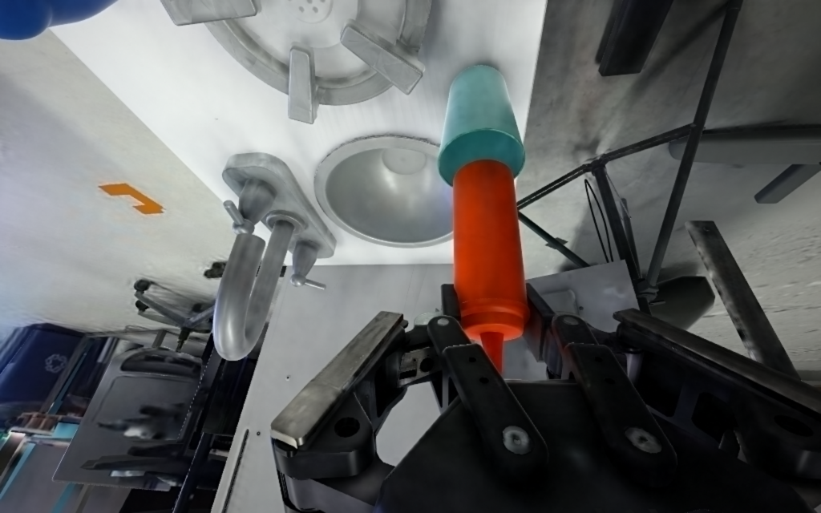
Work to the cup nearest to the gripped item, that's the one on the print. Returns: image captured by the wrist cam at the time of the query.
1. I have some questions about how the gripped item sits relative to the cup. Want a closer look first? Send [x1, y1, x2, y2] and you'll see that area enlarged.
[300, 50, 620, 370]
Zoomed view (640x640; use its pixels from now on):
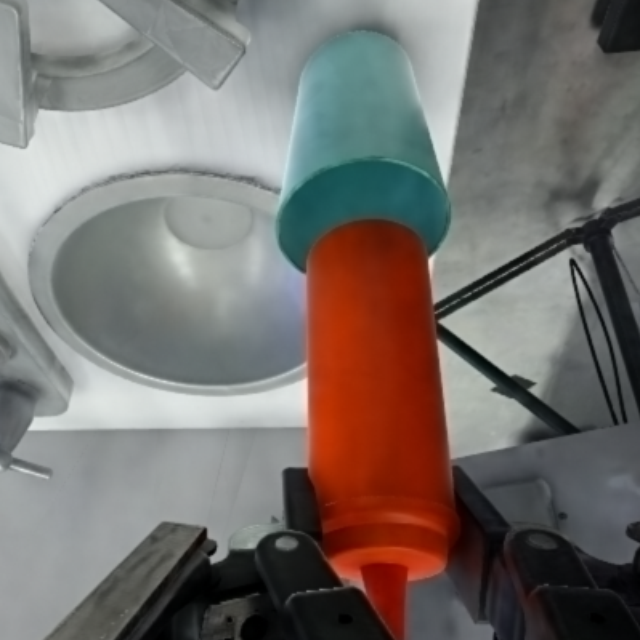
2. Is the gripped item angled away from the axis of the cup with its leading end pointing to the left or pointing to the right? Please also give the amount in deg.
left, 1°
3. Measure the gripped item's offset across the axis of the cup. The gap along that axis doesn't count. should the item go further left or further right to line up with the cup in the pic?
further left
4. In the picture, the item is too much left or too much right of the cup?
Too much right
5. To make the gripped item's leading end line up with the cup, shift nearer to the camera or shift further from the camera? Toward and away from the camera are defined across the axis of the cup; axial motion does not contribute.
nearer
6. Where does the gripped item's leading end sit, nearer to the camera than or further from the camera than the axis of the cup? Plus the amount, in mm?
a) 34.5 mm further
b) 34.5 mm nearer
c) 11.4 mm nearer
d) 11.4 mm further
d
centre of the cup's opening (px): [361, 229]
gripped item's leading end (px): [365, 260]
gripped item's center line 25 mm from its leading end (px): [369, 328]
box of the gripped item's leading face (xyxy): [306, 216, 427, 298]
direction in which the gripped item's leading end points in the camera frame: [0.06, -0.87, 0.49]
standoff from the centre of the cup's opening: 1.4 mm
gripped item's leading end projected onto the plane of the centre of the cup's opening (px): [365, 257]
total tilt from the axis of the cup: 1°
